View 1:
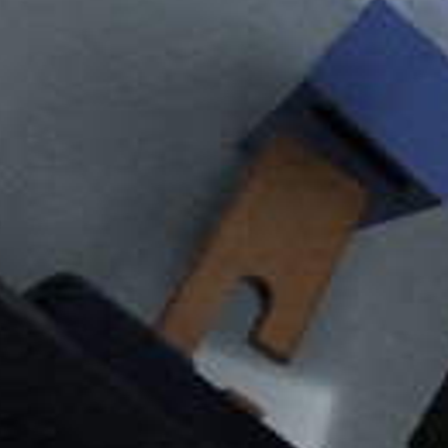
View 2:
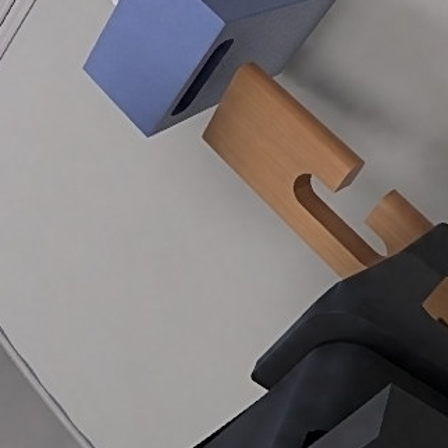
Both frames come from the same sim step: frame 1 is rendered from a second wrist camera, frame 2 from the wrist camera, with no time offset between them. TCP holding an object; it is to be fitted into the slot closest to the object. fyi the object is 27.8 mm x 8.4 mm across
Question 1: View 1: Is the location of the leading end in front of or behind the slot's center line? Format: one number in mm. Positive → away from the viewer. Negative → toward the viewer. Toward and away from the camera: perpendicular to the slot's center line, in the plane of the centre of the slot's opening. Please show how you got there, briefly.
View 1: leading end at (319, 167), slot at (361, 147)
View 2: leading end at (228, 102), slot at (201, 78)
Let g be the gap along the axis, d the offset away from view 1's camera, and s the offset to the right in view 1
s ≈ -4.9 mm
In view 1 it looks 9.8 mm out along the axis: 0.93 g + 0.36 d = 9.8
In view 2 it looks -0.6 mm across the axis (down is positive): -0.65 d - 0.76 s = -0.6
Solving: g = 8.0 mm, d = 6.7 mm
Answer: 6.7

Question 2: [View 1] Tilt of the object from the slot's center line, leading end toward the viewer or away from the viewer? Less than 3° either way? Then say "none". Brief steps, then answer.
If it were straight, the object would be seen about 72° from end-on
It's seen about 63° from end-on
Its back end leans 72 - 63 = 9° toward the viewer, so its leading end points away from the viewer
Answer: Away

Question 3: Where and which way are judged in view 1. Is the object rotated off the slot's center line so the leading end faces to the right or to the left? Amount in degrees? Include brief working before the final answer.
Leading end at (319, 167)
30 mm back along its center line: (257, 279)
If it were straight, that would be at (236, 272)
The difference has a component of 21.0 px to the right
At about 4.7 px/mm, that's 21.0 / 4.7 = 4.5 mm
Its back end leans asin(4.5 / 30) = 9° that way, so its leading end points to the left
Answer: 9° left

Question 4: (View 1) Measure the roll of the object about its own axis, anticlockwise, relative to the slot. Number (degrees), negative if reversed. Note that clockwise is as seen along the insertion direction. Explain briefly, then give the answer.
Across its leading end, its midline runs from (271, 133) to (366, 200)
Matched to the slot, that would run from (271, 133) to (366, 200)
So it's rolled about 0°
Answer: 0

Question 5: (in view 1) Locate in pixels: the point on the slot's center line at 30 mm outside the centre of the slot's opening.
(281, 252)

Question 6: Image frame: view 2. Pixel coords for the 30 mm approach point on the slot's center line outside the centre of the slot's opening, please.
(281, 156)

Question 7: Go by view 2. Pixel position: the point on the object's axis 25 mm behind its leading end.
(290, 161)

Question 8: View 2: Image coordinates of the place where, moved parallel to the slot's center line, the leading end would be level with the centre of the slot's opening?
(209, 82)

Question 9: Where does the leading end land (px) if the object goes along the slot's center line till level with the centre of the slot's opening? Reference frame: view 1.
(338, 142)

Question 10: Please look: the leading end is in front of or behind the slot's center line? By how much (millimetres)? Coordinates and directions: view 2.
8.2 mm behind
